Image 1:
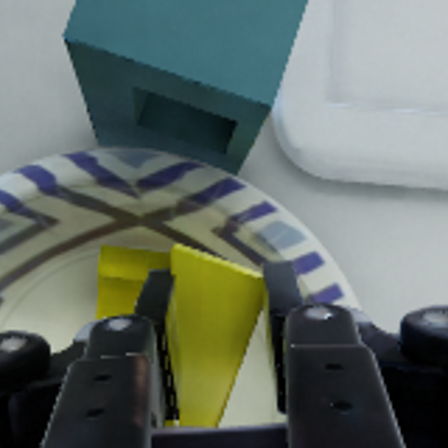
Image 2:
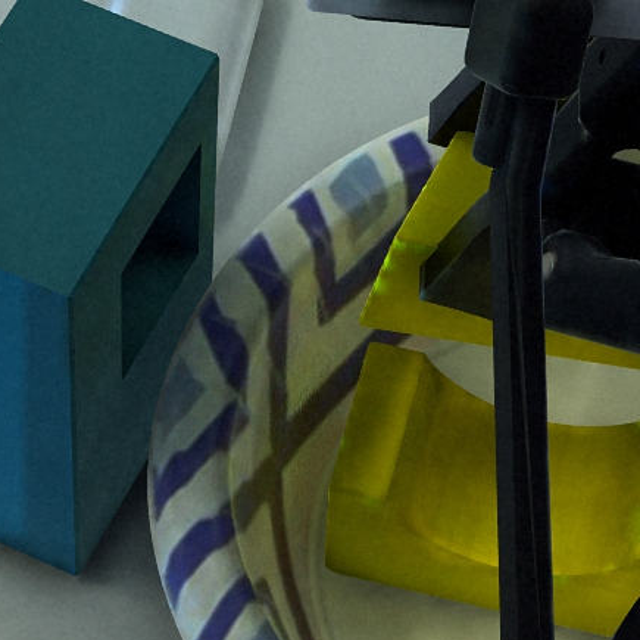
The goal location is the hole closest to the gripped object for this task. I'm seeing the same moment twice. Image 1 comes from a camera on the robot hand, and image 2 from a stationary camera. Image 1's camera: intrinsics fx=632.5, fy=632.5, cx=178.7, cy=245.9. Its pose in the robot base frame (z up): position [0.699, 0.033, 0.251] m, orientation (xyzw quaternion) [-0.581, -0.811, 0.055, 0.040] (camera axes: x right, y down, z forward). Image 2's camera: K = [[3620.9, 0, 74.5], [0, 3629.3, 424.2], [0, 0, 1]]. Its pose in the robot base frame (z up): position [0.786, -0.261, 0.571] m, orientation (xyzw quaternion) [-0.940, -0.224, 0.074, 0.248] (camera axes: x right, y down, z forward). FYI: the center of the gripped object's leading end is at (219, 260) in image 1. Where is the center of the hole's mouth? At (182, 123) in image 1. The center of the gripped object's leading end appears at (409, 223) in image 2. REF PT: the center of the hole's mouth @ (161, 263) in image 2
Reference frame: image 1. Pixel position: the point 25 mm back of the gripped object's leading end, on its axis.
(187, 350)
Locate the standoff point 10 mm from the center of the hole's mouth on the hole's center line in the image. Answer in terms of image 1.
(170, 156)
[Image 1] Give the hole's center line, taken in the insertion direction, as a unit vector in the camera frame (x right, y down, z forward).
[0.32, -0.94, 0.13]
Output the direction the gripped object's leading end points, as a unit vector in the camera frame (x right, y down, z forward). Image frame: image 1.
[0.34, -0.94, -0.04]
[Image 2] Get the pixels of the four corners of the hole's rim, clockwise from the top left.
(201, 141), (198, 253), (121, 382), (121, 273)
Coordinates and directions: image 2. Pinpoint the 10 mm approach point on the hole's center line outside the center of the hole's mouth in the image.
(217, 286)
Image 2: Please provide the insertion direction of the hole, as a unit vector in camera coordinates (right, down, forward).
[-0.89, -0.38, 0.25]
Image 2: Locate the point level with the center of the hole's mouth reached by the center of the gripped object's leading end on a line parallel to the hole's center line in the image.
(220, 146)
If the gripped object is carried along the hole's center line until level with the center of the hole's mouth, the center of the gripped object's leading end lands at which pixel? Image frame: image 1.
(259, 142)
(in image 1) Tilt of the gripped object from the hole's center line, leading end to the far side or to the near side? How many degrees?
near side, 9.9 degrees
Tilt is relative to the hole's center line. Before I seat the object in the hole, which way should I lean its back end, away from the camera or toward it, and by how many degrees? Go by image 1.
Toward the camera, by 9.9 degrees.
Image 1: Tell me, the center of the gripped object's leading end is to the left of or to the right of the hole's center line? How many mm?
right, 21 mm
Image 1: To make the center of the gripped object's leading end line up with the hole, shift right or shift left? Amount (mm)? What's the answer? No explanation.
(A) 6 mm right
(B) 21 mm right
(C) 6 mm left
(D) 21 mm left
D
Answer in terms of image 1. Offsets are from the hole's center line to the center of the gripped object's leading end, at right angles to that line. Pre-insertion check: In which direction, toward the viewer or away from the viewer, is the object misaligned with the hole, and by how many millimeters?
Toward the viewer, 5 mm
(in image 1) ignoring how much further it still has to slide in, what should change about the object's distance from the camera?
make it farther
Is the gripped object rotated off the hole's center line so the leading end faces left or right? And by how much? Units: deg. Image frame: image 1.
right, 0.9 degrees
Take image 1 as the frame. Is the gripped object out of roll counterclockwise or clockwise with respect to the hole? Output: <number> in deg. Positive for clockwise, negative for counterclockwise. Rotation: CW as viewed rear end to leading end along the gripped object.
-0.7
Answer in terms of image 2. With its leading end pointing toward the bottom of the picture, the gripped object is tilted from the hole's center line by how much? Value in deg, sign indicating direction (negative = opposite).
-6.1
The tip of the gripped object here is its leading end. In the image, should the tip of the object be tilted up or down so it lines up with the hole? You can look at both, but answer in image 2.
down
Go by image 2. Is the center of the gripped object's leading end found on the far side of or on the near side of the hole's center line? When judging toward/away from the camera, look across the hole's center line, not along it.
far side
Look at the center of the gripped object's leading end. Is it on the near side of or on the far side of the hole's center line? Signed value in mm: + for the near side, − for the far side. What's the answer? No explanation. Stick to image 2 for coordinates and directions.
-7
